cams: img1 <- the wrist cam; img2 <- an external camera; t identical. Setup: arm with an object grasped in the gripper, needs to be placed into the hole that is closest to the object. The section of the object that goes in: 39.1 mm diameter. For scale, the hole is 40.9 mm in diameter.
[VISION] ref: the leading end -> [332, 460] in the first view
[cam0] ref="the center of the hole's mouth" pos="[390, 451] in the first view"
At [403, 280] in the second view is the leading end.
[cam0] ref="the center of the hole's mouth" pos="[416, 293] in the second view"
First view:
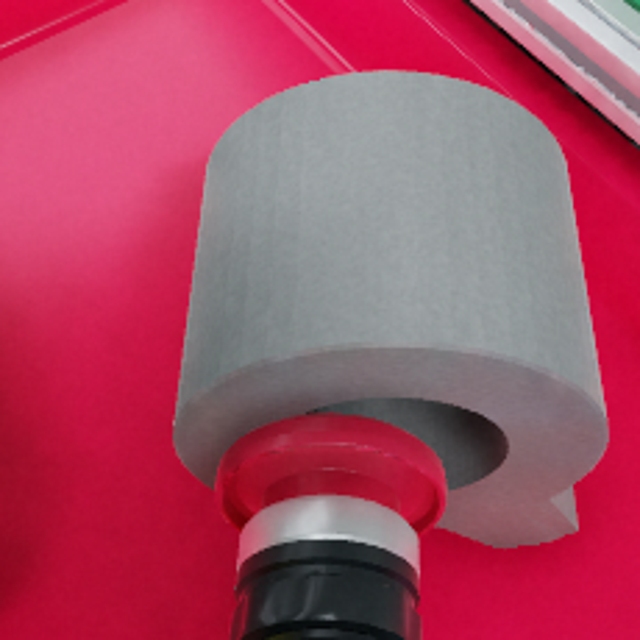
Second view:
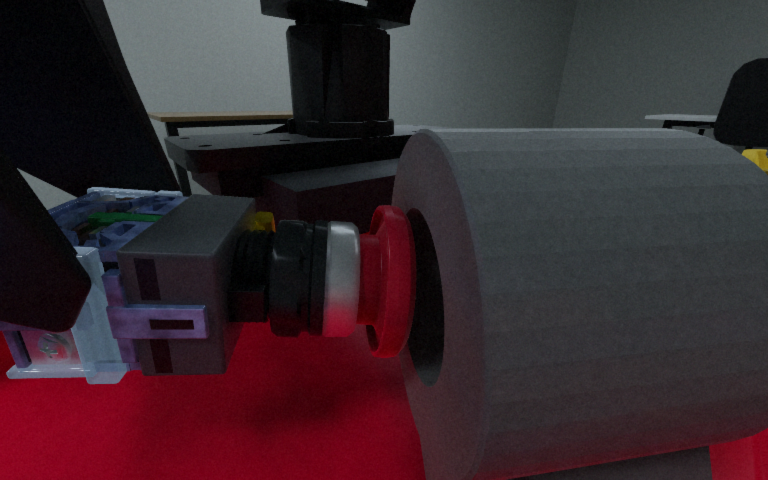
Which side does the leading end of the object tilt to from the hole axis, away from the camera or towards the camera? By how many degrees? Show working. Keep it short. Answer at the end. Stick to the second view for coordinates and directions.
Leading end at [403, 280]
50 mm back along its center line: [201, 273]
If it were straight, that would be at [204, 294]
The difference has a component of 3.7 px towards the camera
At about 1.62 px/mm, that's 3.7 / 1.62 = 2.3 mm
Its rear end leans asin(2.3 / 50) = 3° that way, so its leading end points away from the camera
So: Away, 3°
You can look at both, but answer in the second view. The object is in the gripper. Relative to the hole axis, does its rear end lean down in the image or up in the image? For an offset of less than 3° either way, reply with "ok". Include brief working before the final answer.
Leading end at [403, 280]
50 mm back along its center line: [201, 273]
If it were straight, that would be at [204, 294]
The difference has a component of 19.7 px up in the image
At about 4.13 px/mm, that's 19.7 / 4.13 = 4.8 mm
Its rear end leans asin(4.8 / 50) = 6° that way, so its leading end points down in the image
So: Up
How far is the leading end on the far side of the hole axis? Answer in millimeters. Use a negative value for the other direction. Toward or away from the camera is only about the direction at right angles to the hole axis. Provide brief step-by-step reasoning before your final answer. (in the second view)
The second view: leading end at [403, 280], hole at [416, 293]
The first view: leading end at [332, 460], hole at [390, 451]
Let g be the gap along the axis, d the offset away from the second view's camera, and s the offset downward in the second view
s ≈ -3.7 mm
In the second view it looks 3.0 mm out along the axis: 0.97 g + 0.23 d + 0.01 s = 3.0
In the first view it looks -10.0 mm across the axis (right is positive): -0.87 d + 0.5 s = -10.0
Solving: g = 0.9 mm, d = 9.4 mm
So: 9.4
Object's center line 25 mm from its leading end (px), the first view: [326, 608]
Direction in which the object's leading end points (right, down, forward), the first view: [0.01, -0.66, 0.75]
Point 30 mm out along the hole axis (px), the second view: [286, 303]
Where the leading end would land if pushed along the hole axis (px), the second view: [406, 279]
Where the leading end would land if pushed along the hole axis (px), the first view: [332, 455]
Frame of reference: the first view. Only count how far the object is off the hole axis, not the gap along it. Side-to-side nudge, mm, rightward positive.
10.0 mm
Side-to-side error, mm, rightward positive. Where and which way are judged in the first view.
-10.0 mm
